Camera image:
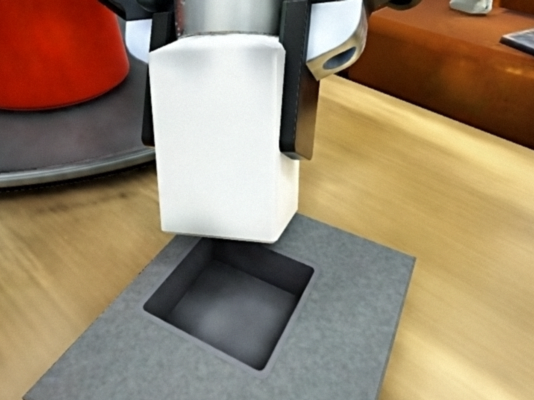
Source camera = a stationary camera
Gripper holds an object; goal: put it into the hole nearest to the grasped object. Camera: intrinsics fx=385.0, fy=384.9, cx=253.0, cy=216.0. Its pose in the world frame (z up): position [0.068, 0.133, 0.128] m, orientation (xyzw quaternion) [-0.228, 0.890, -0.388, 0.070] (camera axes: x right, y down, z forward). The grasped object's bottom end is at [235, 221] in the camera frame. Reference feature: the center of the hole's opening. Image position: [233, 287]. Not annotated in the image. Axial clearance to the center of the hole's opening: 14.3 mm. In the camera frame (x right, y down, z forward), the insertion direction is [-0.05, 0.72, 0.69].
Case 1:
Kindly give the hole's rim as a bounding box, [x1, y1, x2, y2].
[140, 225, 315, 372]

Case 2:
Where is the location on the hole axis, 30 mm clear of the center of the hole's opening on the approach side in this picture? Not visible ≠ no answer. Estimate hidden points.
[235, 219]

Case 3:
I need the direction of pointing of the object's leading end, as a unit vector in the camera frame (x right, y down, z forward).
[0.00, 0.96, 0.29]

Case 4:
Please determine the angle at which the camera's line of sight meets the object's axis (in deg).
72.4

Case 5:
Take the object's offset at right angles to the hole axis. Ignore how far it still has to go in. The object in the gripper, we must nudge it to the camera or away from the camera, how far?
To the camera, 15.4 mm.

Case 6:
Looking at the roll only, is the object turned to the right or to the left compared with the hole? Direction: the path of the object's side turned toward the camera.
right

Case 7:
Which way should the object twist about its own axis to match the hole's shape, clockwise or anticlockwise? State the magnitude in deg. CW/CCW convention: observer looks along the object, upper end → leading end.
10.5° clockwise

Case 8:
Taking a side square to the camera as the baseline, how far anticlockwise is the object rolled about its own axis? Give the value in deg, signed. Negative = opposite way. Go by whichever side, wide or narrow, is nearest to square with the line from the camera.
-19.1

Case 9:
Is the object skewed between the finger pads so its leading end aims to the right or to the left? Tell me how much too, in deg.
0.0°

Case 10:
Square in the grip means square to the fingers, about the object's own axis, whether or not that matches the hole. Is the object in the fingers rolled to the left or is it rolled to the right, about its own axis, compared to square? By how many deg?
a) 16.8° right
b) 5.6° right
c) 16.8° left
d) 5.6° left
b

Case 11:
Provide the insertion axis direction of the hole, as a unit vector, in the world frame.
[0.00, 0.00, -1.00]

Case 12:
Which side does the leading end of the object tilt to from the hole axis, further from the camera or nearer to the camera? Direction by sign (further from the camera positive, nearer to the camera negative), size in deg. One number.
-26.8

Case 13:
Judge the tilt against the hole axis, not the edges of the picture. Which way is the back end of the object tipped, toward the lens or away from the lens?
Away from the lens

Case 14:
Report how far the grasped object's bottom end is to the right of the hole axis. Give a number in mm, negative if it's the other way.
0.1

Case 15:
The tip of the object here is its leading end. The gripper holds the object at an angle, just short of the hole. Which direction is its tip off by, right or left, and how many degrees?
Right, 2.6 degrees

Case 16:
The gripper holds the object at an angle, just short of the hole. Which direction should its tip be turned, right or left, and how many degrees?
Left, 2.6 degrees

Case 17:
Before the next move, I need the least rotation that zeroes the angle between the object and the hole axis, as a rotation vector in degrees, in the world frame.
[-22, -15, 0]

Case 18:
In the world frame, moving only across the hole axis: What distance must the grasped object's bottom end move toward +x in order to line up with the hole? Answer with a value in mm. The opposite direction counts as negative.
-7.2
